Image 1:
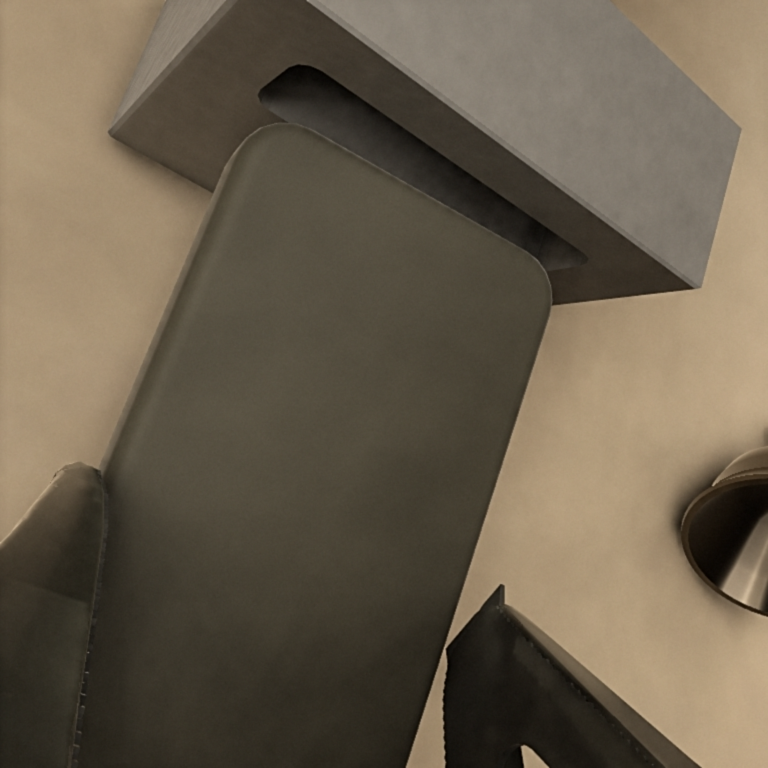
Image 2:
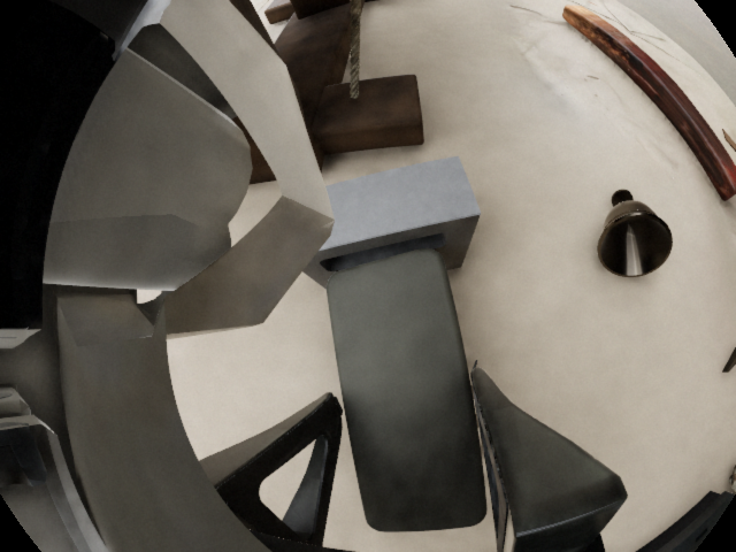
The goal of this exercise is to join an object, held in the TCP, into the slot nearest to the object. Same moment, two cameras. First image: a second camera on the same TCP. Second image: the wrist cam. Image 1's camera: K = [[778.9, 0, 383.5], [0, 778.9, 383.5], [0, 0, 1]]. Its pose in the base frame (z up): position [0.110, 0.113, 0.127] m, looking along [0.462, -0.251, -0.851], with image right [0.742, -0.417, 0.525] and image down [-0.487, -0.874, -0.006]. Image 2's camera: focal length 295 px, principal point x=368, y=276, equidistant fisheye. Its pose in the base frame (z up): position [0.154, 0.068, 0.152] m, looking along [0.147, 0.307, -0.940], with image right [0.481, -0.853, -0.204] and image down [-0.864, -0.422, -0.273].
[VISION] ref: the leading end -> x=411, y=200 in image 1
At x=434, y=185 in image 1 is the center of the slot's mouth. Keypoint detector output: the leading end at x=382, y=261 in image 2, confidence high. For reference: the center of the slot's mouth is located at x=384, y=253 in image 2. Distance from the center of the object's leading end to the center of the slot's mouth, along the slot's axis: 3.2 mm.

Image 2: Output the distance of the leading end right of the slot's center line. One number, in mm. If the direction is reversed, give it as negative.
-1.8
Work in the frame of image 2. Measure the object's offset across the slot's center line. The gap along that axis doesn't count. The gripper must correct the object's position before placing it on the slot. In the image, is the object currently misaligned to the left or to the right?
To the left
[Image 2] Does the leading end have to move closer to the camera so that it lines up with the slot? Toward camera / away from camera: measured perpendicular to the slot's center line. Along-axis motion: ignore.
yes
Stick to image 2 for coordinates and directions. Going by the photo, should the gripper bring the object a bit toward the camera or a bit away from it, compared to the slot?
A bit toward the camera, 2.0 mm.
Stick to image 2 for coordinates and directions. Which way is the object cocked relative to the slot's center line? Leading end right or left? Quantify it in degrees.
0°
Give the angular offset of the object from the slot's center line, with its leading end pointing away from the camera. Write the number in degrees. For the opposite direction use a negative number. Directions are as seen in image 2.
-1
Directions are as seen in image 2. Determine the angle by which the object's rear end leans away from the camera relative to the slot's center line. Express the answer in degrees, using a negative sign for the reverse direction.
1
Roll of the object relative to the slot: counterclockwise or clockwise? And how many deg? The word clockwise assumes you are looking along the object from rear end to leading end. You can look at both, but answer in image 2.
8° counterclockwise
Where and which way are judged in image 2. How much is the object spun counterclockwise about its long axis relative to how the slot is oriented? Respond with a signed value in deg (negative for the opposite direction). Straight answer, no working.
8
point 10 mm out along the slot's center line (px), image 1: x=414, y=243
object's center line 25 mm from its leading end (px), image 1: x=357, y=350
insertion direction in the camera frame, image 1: [0.31, -0.93, 0.20]
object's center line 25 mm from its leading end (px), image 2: x=392, y=316
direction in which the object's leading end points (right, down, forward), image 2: [-0.16, -0.94, 0.29]
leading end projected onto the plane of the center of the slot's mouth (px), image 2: x=380, y=255
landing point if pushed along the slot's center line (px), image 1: x=418, y=181
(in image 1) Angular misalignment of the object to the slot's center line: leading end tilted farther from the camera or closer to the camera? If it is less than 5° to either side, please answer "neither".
neither
